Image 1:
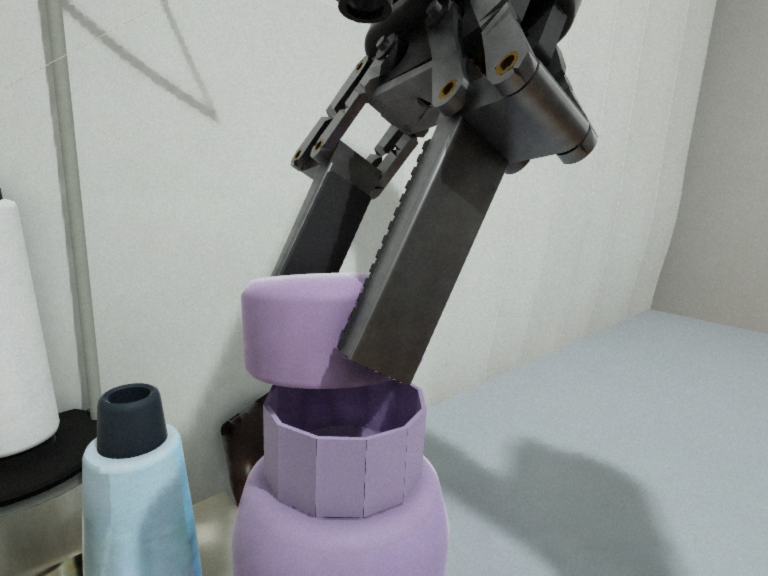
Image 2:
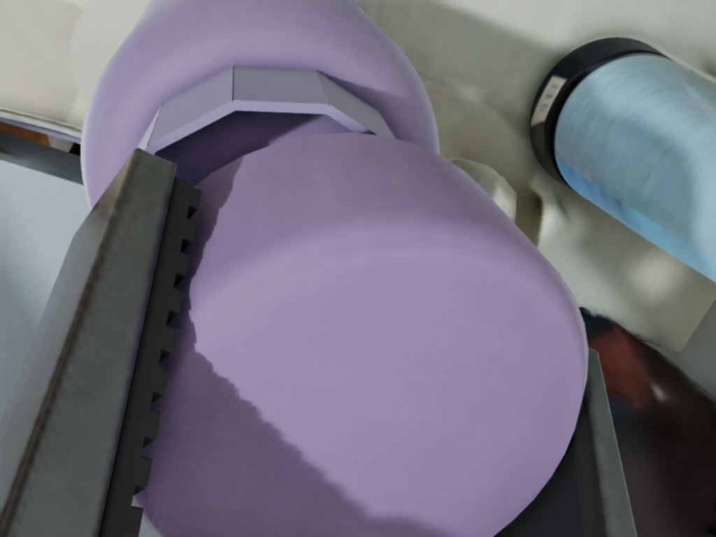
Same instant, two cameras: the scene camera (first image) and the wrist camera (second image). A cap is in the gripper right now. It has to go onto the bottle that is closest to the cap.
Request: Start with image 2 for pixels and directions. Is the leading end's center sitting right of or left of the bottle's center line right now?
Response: right

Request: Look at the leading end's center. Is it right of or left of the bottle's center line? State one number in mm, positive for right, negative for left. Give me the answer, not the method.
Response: 6.0

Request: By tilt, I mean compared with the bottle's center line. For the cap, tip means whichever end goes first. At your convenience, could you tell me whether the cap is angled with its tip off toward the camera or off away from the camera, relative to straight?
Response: Toward

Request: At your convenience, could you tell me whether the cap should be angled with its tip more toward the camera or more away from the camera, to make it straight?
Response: Away

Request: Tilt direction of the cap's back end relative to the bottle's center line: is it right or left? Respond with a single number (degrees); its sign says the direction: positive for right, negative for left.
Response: 6

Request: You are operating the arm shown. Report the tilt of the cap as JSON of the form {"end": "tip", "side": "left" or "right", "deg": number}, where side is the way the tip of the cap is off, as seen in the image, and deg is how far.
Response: {"end": "tip", "side": "left", "deg": 6}

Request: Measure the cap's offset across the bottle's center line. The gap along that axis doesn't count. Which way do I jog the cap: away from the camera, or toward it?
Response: toward

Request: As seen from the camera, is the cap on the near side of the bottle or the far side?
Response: far
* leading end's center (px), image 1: (336, 361)
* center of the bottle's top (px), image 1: (346, 396)
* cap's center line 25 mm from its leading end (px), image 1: (333, 283)
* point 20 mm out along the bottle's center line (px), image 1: (348, 335)
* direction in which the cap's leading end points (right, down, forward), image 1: [0.02, 0.99, 0.10]
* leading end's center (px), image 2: (326, 316)
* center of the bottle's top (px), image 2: (275, 264)
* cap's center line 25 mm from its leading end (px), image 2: (372, 437)
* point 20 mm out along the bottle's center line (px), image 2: (282, 333)
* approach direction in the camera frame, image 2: [-0.14, -0.43, 0.89]
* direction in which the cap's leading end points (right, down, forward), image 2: [-0.24, -0.50, 0.83]
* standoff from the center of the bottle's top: 8.6 mm
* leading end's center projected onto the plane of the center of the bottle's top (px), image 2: (320, 288)
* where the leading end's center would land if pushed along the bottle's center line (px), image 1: (335, 386)

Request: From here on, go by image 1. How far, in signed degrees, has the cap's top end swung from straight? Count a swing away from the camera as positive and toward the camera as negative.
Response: +7°

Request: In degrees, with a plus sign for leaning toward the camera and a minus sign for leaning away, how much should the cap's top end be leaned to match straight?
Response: +7°
